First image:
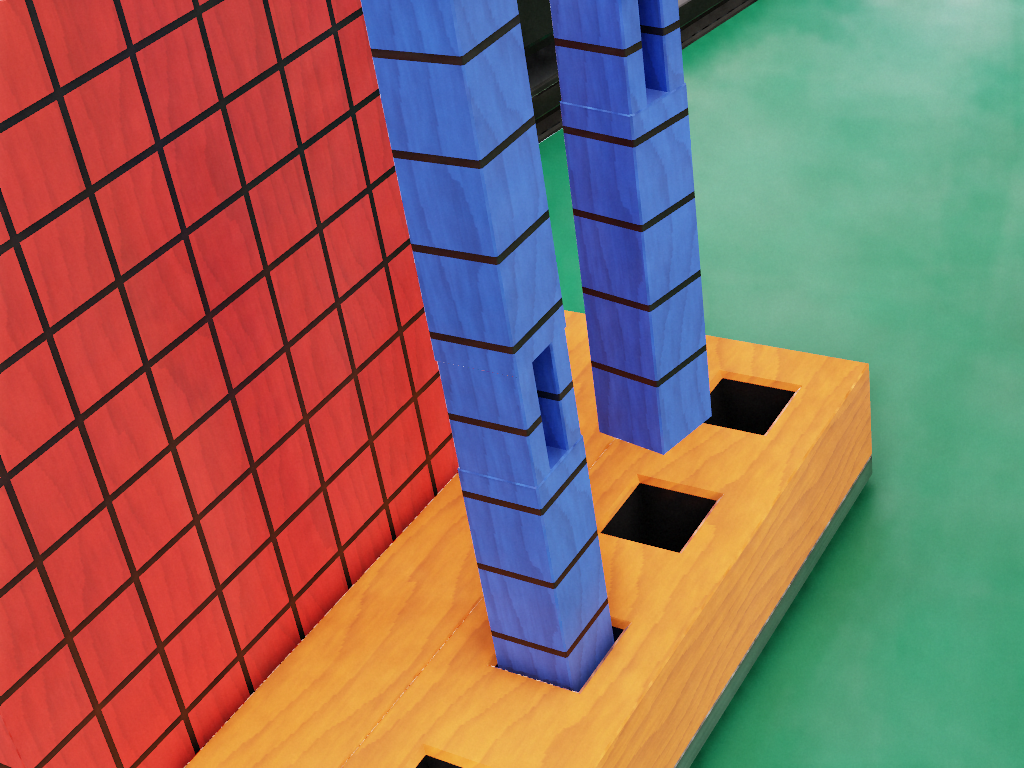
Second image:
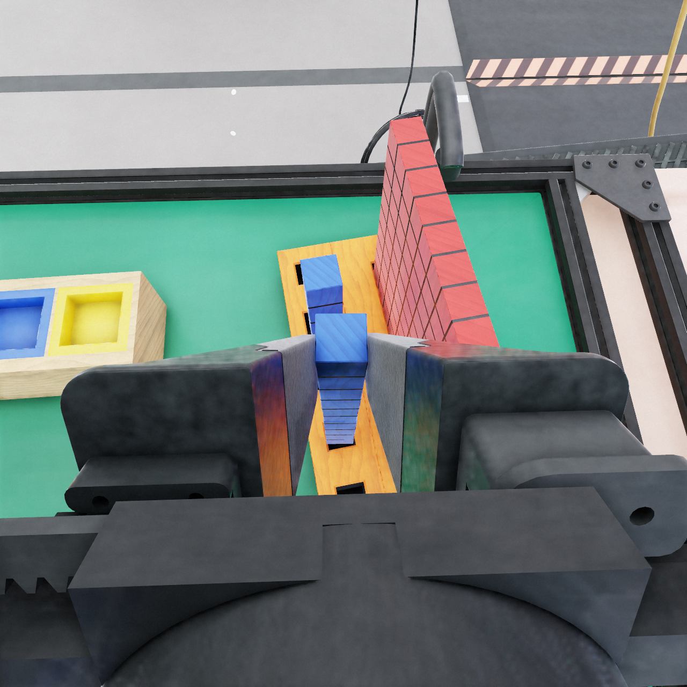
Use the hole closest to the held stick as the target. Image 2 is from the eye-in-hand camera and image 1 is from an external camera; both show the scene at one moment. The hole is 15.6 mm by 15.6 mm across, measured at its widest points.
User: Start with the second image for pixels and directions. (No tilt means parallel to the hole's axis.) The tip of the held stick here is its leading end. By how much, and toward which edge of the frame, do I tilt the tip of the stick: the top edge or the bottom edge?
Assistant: 2° toward the bottom edge

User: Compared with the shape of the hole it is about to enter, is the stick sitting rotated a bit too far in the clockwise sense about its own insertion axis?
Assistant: Yes

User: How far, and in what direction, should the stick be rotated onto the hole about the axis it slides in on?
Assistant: 10 degrees counterclockwise

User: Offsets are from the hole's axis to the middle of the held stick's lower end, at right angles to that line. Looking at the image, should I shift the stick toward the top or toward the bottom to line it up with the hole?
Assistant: Shift it toward the top of the image.

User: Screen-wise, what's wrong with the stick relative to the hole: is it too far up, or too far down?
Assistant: It's too far down on the screen.
